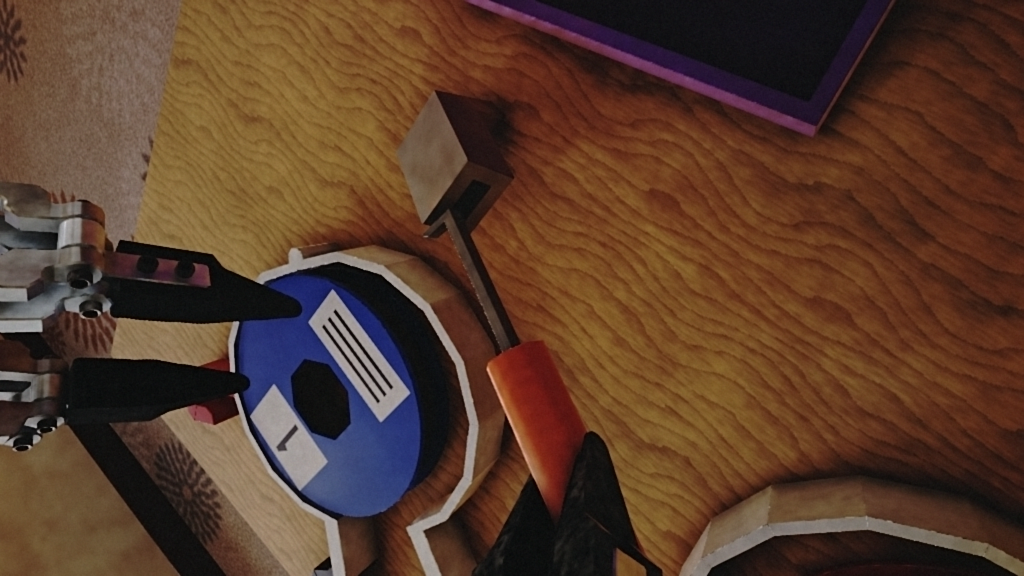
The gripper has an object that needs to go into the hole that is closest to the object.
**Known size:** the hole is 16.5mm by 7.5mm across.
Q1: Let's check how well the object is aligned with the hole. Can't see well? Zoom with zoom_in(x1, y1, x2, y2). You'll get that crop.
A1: zoom_in(300, 120, 560, 380)
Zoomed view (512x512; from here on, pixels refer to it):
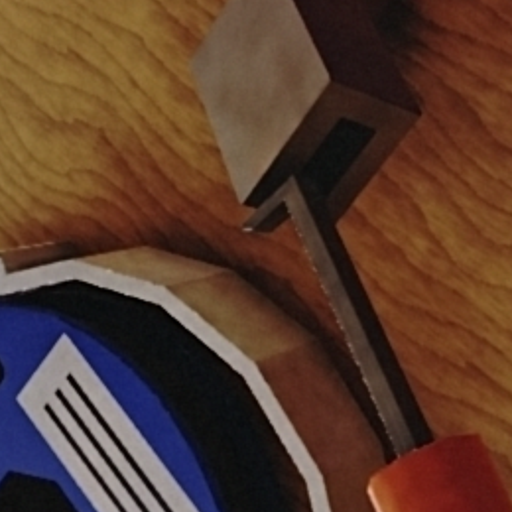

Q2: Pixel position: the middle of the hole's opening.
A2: [331, 161]

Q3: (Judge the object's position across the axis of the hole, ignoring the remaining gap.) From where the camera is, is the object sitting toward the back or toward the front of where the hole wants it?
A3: back

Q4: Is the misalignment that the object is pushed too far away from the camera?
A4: Yes

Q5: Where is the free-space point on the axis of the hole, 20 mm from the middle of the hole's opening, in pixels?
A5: [370, 248]

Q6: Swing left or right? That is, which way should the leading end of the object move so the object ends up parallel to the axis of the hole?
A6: right

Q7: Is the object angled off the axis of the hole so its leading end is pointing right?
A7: no

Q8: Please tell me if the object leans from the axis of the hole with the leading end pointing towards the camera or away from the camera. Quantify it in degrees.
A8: towards, 15°

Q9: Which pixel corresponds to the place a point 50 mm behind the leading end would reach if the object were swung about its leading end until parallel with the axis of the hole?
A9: [374, 451]

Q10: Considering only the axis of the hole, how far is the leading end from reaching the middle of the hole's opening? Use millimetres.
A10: 1.7 mm

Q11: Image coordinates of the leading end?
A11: [276, 200]

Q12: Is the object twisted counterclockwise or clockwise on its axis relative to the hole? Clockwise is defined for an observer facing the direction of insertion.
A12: clockwise

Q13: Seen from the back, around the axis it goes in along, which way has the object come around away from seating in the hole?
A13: Clockwise

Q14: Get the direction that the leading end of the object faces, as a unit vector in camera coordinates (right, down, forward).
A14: [-0.41, -0.85, 0.33]

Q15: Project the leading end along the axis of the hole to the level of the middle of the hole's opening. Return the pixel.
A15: [273, 193]
